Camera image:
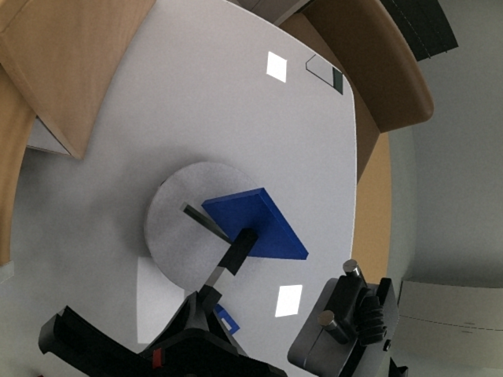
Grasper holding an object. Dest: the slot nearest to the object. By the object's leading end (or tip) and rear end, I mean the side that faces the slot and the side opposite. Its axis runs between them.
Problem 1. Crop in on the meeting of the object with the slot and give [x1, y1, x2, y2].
[140, 140, 300, 300]
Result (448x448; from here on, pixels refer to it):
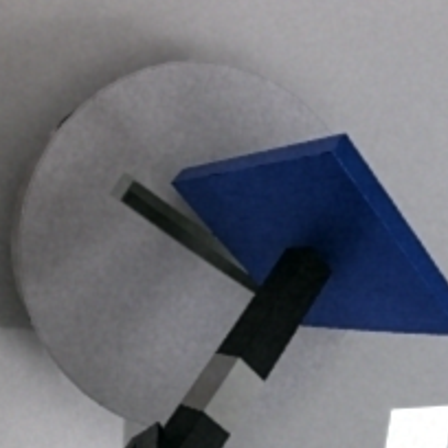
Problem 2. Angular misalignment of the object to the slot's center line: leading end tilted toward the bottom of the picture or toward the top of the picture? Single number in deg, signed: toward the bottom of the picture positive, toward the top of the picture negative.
7
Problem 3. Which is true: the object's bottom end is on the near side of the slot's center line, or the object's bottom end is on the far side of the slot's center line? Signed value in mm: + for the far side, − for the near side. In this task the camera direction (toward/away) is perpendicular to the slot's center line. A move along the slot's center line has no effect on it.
8.9
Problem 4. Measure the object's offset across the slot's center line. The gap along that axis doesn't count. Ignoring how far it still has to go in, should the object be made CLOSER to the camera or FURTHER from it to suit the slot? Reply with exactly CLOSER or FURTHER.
CLOSER
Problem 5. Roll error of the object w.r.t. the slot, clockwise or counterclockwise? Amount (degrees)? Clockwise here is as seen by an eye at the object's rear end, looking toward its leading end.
Clockwise, 11 degrees
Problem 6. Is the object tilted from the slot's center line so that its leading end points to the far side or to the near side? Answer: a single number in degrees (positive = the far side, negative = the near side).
-12
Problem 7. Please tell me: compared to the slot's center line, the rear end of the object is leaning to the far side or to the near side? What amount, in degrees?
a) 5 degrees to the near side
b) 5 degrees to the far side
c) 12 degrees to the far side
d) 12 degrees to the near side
c
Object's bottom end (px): [241, 252]
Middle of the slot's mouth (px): [211, 250]
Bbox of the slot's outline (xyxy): [120, 178, 293, 312]
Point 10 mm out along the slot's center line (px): [222, 252]
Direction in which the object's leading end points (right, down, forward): [-0.69, 0.16, 0.70]
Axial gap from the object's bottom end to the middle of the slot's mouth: 6.9 mm
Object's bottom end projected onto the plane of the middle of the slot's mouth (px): [234, 251]
